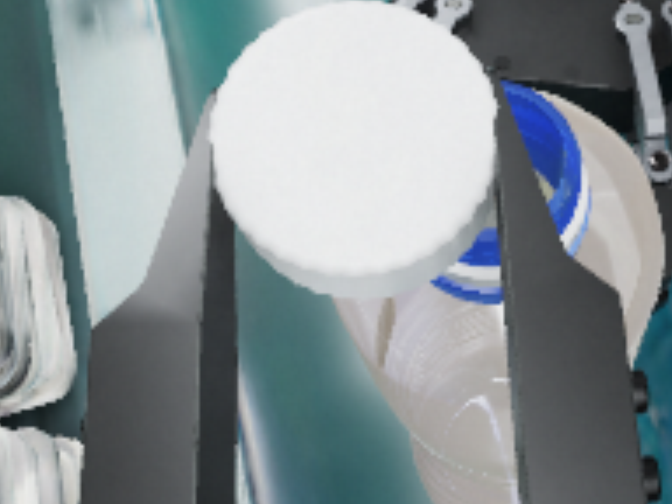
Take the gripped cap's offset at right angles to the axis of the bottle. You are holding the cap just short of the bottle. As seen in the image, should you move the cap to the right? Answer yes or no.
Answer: Yes

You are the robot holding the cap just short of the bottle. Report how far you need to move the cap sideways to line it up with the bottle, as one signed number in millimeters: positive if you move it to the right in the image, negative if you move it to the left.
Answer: +18.5 mm

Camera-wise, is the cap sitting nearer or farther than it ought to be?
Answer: nearer

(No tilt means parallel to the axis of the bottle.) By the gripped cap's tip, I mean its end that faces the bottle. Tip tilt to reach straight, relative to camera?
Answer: 9° toward the camera.

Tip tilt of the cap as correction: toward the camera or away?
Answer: As correction, the tip should be tilted 9° toward the camera.

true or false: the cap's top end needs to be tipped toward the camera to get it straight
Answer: false
